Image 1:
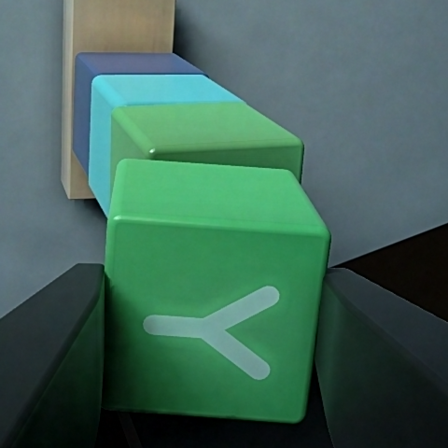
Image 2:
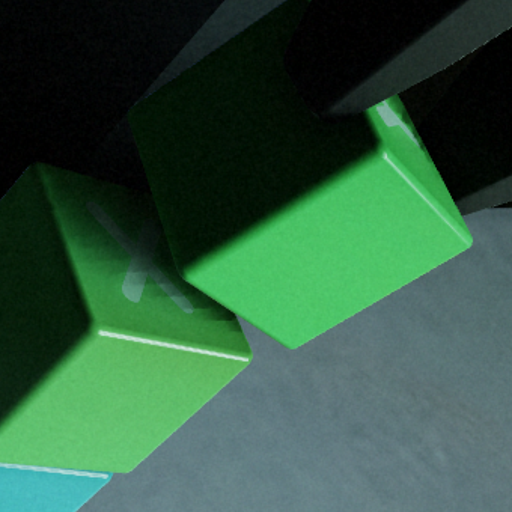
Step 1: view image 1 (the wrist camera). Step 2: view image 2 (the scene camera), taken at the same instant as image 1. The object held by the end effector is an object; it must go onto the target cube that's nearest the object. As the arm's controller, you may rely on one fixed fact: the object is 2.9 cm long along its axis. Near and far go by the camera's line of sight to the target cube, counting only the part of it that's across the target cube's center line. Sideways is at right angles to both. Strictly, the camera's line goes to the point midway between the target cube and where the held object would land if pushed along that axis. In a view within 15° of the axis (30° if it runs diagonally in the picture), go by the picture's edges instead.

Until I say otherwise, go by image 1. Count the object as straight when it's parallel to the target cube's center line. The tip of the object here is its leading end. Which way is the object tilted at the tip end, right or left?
Right

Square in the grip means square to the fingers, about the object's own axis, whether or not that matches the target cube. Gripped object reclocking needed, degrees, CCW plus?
+3°

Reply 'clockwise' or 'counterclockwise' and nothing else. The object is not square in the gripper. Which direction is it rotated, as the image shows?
clockwise

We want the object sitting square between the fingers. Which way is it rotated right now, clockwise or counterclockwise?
Right now it's rotated clockwise, by 3°.

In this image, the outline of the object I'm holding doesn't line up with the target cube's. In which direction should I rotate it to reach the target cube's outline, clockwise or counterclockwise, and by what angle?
Counterclockwise, 3°.

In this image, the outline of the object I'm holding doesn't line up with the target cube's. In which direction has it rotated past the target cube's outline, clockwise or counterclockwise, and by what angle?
Clockwise, 3°.

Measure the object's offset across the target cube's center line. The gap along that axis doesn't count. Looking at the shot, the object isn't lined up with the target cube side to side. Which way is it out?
Left

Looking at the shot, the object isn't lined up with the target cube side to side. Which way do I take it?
Right

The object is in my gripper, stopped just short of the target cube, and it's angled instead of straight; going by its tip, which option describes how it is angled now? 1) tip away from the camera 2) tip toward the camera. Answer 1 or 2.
1

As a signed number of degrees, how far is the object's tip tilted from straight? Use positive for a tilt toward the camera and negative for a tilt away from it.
-13°
